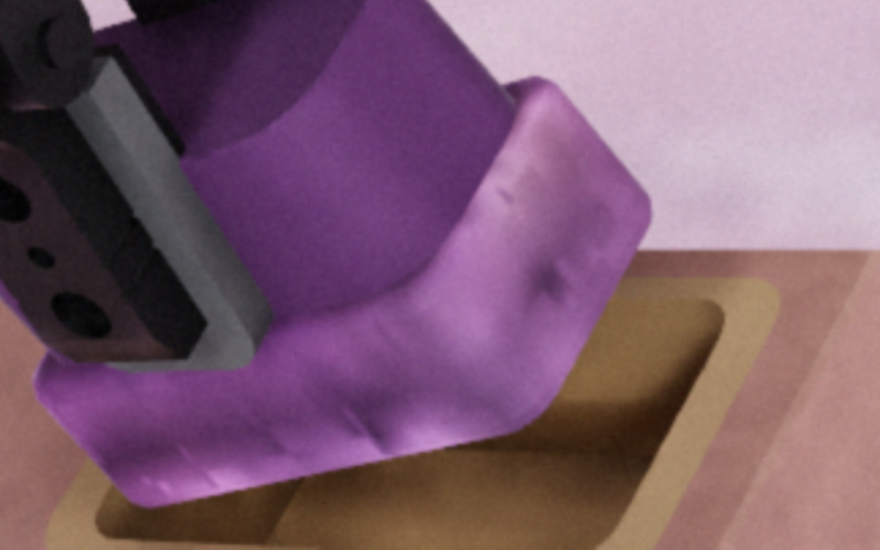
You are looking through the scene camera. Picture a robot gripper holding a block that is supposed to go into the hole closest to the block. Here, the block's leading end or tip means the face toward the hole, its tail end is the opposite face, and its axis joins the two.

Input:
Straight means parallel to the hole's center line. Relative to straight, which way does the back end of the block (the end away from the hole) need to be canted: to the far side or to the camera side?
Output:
Camera side
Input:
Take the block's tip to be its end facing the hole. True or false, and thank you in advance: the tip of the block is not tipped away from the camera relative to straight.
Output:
True
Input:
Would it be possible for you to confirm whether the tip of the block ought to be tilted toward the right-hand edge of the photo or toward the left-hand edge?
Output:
It ought to be tilted toward the left-hand edge.
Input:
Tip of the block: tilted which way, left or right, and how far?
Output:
9.8° to the right
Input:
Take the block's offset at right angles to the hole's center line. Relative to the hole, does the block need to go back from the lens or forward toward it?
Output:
Back from the lens, 3 mm.
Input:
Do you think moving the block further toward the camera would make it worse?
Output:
Yes
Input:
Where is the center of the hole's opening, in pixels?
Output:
(403, 420)
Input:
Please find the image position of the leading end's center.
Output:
(393, 362)
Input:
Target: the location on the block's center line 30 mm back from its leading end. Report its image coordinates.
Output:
(210, 160)
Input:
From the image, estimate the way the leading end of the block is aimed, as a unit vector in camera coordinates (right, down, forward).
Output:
[0.62, 0.70, 0.36]
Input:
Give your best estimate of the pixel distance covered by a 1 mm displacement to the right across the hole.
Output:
9.7
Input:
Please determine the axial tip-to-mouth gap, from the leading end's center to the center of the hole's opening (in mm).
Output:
9 mm
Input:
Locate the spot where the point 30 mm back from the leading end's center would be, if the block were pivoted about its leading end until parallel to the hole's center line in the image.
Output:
(265, 151)
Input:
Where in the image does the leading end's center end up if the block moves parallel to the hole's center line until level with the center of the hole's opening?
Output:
(429, 422)
